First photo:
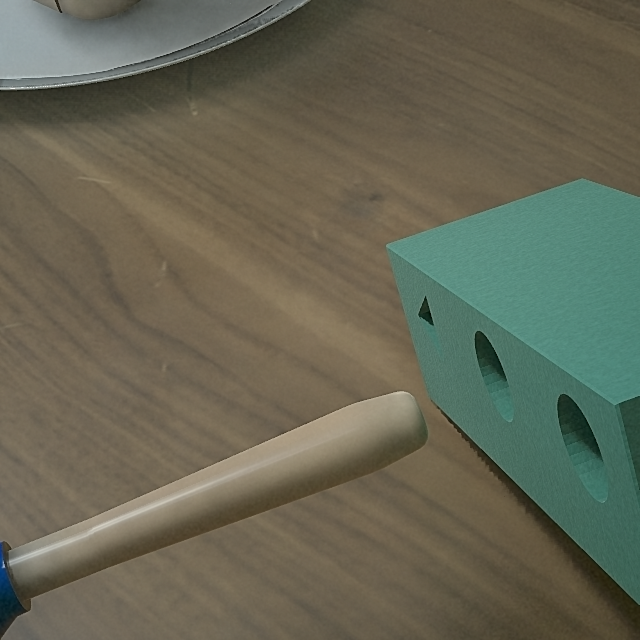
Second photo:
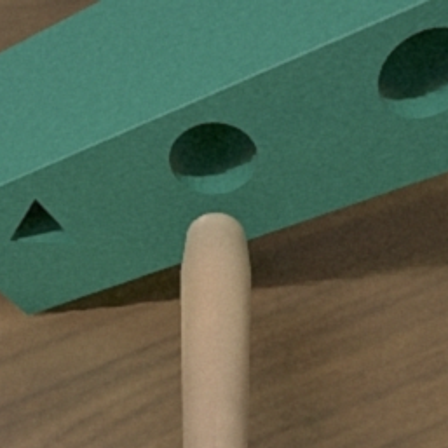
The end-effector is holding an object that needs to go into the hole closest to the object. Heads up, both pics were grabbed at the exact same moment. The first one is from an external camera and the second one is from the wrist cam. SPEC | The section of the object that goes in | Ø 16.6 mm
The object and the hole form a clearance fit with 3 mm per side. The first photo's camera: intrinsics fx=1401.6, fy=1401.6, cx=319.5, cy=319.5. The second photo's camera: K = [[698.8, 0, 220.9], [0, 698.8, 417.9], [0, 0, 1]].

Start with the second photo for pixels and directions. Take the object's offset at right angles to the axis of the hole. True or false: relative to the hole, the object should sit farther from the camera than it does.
False

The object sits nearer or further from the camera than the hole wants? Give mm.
Further, 3.9 mm.

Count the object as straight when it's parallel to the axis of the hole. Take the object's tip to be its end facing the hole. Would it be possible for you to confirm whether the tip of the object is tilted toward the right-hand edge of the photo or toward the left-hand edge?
It is tilted toward the right-hand edge.

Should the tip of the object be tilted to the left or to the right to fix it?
The tip should be tilted to the left.

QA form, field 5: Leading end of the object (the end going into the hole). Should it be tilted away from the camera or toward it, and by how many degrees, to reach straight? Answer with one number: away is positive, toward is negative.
5°

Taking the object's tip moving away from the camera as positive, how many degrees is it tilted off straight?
-5°

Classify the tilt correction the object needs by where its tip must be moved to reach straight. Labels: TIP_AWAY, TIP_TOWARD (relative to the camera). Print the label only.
TIP_AWAY
